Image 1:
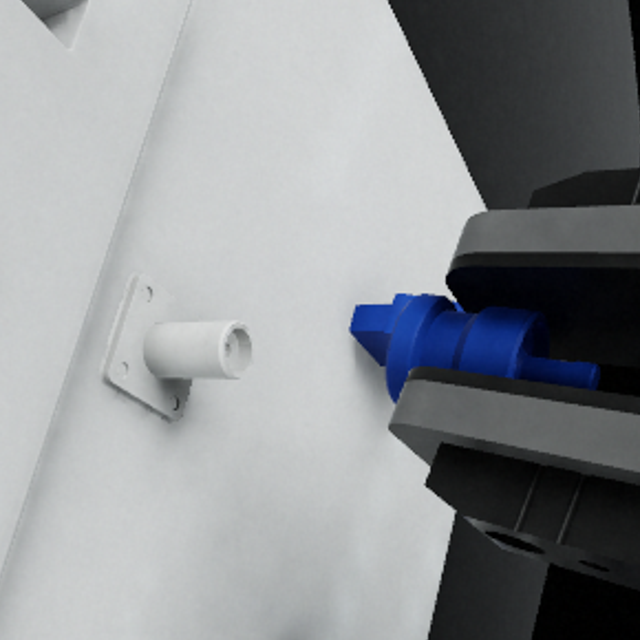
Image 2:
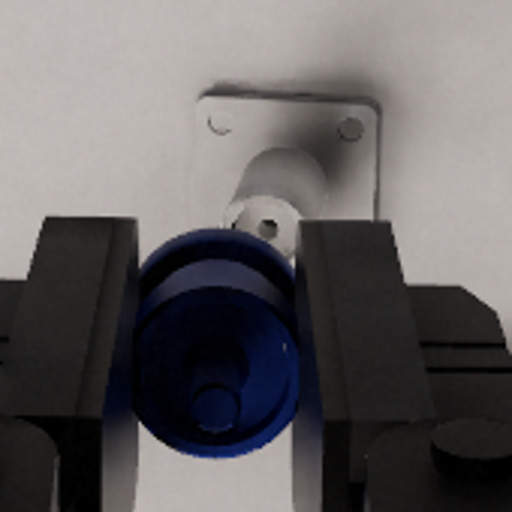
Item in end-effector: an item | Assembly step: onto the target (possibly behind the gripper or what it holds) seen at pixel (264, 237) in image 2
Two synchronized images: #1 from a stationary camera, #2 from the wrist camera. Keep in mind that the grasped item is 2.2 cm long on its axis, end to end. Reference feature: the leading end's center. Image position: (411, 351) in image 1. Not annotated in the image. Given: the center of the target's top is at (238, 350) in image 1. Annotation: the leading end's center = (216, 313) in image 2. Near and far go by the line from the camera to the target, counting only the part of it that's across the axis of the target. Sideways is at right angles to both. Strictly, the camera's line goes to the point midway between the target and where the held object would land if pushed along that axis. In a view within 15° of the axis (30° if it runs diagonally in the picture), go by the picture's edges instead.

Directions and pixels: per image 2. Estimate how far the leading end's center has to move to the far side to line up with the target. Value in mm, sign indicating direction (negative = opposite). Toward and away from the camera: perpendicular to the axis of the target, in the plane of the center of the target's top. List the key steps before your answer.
Image 2: leading end at (216, 313), target at (264, 237)
Image 1: leading end at (411, 351), target at (238, 350)
Let g be the gap along the axis, d the offset away from image 2's camera, and s the offset to the right in image 2
s ≈ -1.3 mm
In image 2 it looks 6.9 mm out along the axis: 0.33 g + 0.94 d + 0.01 s = 6.9
In image 1 it looks 21.5 mm out along the axis: 0.8 g - 0.42 d - 0.43 s = 21.5
Solving: g = 25.4 mm, d = -1.5 mm
Answer: 1.5
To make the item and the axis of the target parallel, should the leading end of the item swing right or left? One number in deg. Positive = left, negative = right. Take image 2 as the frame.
-6
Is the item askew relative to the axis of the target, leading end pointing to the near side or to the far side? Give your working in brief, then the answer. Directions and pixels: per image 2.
If it were straight, the item would be seen about 22° from end-on
It's seen about 17° from end-on
Its tail end leans 22 - 17 = 5° to the near side, so its leading end points to the far side
Answer: far side
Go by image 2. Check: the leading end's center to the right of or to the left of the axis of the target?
left
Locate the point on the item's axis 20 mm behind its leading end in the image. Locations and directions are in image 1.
(579, 378)
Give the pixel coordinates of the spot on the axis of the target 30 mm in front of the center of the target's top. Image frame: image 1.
(441, 349)
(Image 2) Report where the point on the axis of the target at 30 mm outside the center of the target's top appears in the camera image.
(216, 360)
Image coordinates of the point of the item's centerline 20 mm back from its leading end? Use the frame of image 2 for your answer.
(215, 401)
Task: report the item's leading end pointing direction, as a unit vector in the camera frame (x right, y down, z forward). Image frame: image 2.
[-0.02, -0.27, 0.96]
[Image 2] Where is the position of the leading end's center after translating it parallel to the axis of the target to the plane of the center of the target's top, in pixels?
(257, 215)
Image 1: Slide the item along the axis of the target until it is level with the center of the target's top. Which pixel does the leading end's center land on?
(247, 352)
